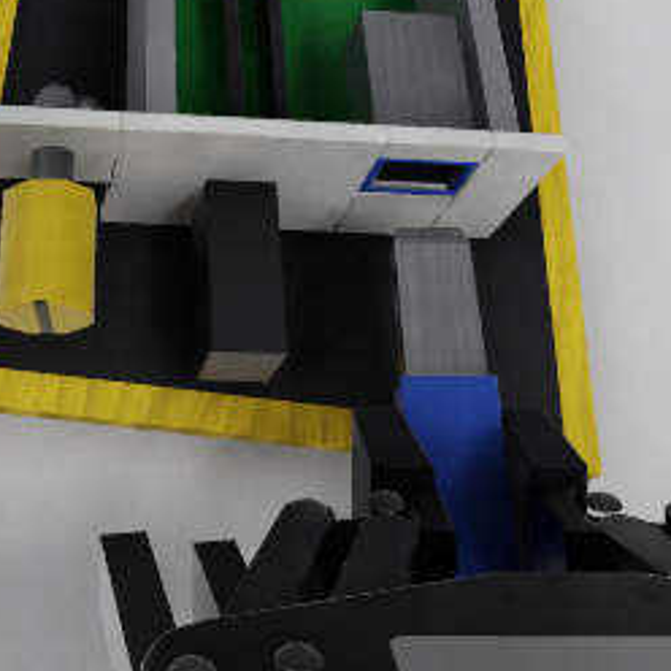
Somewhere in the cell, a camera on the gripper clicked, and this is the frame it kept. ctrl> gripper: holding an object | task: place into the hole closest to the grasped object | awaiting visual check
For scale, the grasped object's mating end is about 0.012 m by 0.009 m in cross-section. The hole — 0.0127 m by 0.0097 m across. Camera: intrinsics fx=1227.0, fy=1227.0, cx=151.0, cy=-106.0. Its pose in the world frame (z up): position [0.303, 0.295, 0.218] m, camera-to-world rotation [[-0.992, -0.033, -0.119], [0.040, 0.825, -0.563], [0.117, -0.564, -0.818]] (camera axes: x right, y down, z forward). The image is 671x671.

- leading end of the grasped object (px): (426, 233)
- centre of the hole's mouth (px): (418, 178)
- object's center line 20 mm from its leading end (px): (441, 363)
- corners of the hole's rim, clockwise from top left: (386, 163), (467, 166), (447, 192), (370, 189)
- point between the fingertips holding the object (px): (446, 464)
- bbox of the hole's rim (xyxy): [370, 163, 467, 192]
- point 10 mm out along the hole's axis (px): (426, 236)
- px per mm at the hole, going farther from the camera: 2.4
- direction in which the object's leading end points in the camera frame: [0.01, -0.83, 0.55]
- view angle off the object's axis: 72 deg
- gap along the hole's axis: 9.4 mm
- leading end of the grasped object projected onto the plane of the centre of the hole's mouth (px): (419, 179)
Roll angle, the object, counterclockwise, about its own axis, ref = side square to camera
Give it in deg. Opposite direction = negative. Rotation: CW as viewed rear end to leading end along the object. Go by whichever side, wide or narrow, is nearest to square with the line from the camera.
-6
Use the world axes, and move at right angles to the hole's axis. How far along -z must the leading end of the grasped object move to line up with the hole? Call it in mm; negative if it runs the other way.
-0.3
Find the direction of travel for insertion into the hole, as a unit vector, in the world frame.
[-0.04, -1.00, -0.04]
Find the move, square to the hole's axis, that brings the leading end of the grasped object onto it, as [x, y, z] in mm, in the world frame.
[0.3, 0.0, 0.3]
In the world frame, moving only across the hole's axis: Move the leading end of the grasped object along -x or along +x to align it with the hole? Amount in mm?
0.3 mm +x
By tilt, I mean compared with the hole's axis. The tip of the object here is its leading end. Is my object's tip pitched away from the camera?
No.
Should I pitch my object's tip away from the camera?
Yes.
